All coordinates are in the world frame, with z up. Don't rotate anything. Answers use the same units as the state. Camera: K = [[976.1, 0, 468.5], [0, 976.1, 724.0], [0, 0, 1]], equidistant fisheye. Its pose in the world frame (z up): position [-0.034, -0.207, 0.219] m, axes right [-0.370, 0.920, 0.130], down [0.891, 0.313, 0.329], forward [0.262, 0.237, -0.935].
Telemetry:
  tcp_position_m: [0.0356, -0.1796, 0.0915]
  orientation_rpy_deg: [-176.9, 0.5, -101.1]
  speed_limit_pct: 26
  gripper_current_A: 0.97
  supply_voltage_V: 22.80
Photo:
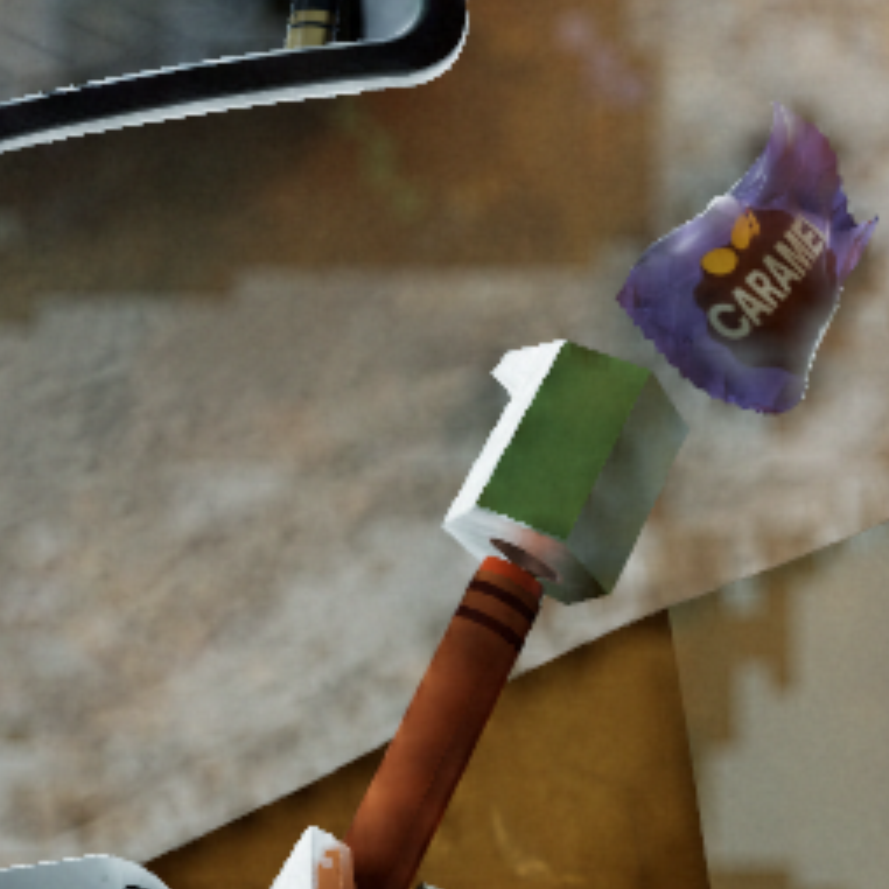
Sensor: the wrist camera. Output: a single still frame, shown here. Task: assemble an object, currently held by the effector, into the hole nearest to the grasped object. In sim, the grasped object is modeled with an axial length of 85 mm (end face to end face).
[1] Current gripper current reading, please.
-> 0.97 A
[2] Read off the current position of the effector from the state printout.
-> [0.0356, -0.1796, 0.0915]
